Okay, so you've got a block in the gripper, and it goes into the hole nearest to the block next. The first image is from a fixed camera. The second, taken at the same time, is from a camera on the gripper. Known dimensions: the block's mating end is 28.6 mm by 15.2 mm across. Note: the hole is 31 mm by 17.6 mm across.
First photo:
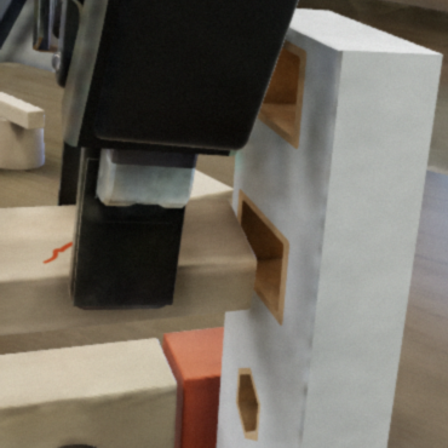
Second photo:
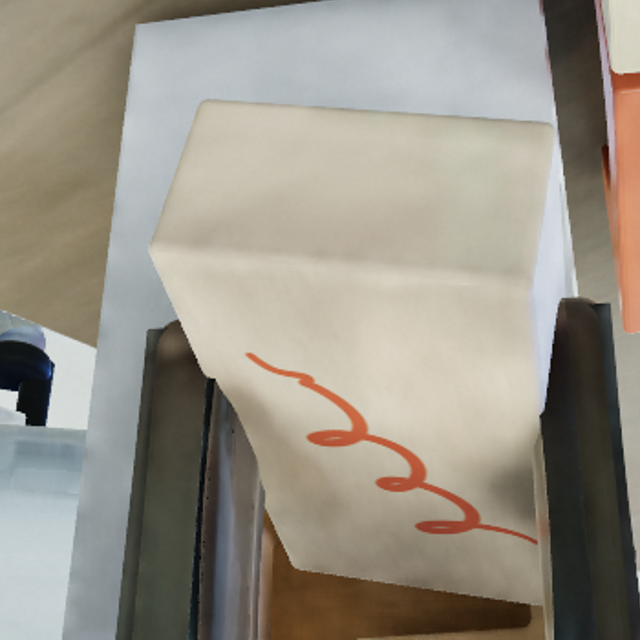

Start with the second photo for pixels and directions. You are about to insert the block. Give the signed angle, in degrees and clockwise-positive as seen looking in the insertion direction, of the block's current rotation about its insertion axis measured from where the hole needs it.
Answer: +12°
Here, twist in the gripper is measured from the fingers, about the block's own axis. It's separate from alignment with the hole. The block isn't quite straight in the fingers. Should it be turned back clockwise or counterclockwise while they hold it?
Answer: It should be turned back counterclockwise, 11 degrees.
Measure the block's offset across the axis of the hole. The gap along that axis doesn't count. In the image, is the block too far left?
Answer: No
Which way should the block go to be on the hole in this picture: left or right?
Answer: left
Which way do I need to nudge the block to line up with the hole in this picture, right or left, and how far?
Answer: Left, 6.7 mm
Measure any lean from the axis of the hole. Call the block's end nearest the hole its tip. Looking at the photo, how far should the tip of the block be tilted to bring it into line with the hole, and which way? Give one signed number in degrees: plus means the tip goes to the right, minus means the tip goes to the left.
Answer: 2°
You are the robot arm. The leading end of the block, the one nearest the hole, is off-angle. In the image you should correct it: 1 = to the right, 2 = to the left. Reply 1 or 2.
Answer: 1
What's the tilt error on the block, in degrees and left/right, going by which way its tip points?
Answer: 2° left
